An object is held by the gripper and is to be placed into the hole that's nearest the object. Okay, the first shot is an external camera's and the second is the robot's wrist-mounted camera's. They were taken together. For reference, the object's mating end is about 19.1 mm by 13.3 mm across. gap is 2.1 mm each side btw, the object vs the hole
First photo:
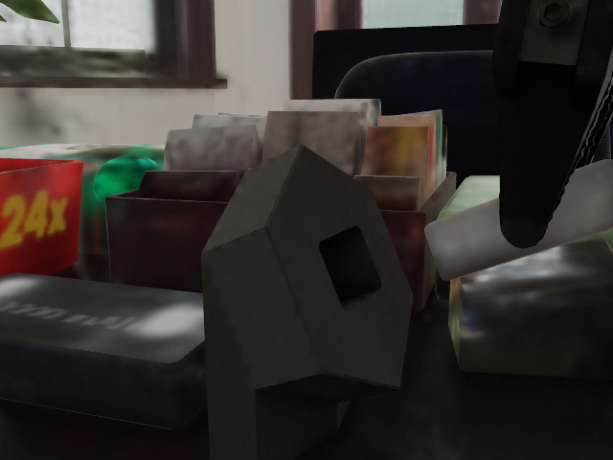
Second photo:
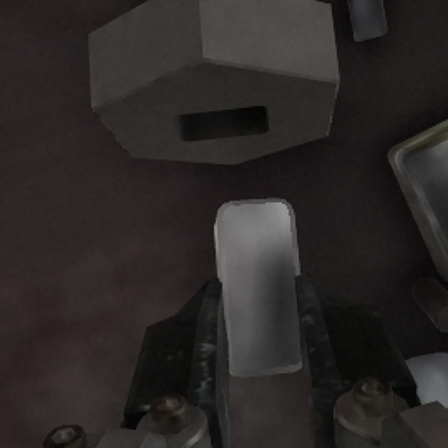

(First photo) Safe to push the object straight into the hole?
Not yet. Roll the object 10° counterclockwise, as seen from its back end. Move the object 3.6 mm up in the image and 6.0 mm toward the camera. Then push it straight in.

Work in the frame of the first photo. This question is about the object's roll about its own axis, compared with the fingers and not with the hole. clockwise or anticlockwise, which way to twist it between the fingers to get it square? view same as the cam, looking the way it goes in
anticlockwise

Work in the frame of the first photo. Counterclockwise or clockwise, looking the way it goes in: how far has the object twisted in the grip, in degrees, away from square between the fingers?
clockwise, 8 degrees
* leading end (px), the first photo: [441, 252]
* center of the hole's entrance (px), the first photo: [352, 266]
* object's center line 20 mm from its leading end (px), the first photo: [524, 224]
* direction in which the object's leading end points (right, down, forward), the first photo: [-0.79, 0.33, 0.52]
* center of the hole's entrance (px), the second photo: [221, 124]
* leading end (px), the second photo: [251, 205]
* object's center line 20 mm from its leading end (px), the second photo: [258, 283]
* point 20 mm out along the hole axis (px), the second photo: [228, 201]
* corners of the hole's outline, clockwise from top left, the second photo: [169, 116], [267, 105], [269, 132], [182, 142]
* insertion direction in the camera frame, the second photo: [-0.08, -0.98, 0.16]
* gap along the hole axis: 20.3 mm
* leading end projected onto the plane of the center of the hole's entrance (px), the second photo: [245, 128]
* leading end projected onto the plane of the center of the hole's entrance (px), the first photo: [367, 276]
